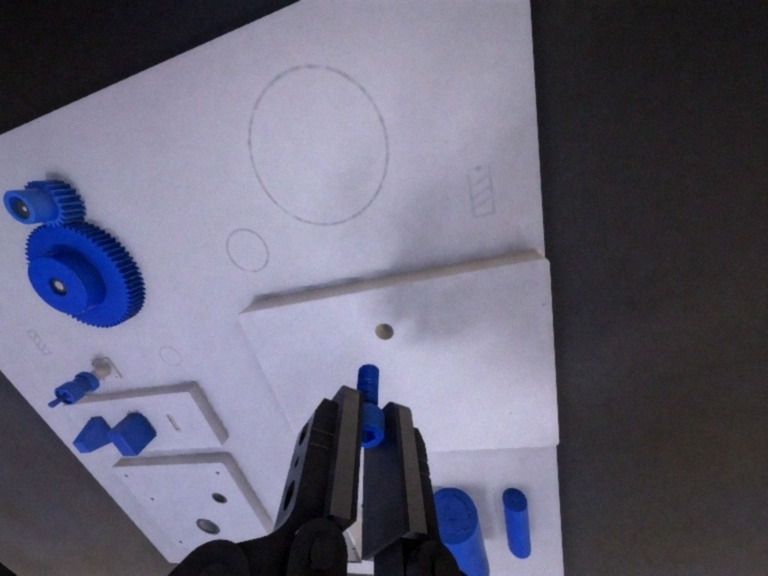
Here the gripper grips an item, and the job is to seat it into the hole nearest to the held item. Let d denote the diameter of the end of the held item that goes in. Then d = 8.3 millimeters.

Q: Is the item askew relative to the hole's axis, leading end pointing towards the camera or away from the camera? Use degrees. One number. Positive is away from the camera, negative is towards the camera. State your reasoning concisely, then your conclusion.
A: If it were straight, the item would be seen about 41° from end-on
It's seen about 47° from end-on
Its back end leans 47 - 41 = 6° away from the camera, so its leading end points towards the camera
Answer: -6
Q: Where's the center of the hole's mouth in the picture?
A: [384, 331]
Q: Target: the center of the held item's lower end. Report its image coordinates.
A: [368, 370]
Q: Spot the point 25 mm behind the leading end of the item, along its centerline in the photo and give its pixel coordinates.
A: [364, 427]
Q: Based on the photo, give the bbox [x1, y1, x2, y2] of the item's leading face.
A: [358, 363, 379, 377]
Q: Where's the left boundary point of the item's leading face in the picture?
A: [358, 368]
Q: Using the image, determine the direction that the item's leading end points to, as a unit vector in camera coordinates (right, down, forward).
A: [0.02, -0.52, 0.86]
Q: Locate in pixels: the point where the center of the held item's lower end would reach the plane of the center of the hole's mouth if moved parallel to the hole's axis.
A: [379, 334]
